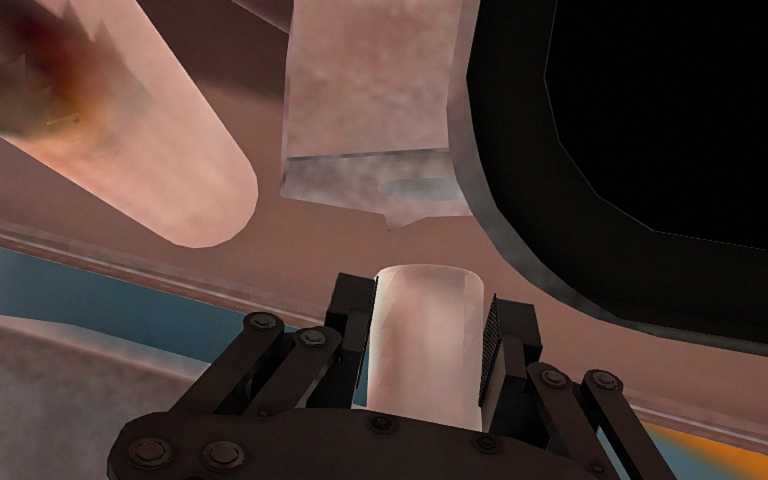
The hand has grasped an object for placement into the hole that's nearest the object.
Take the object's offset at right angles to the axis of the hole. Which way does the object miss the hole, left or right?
left

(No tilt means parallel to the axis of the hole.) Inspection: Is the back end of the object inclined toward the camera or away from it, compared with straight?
The back end is inclined 7.1° toward the camera.

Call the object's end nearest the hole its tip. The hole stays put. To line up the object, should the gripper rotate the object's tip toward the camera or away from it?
Rotate the tip 7.1° toward the camera.

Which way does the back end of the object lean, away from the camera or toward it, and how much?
Toward the camera, 7.1 degrees.
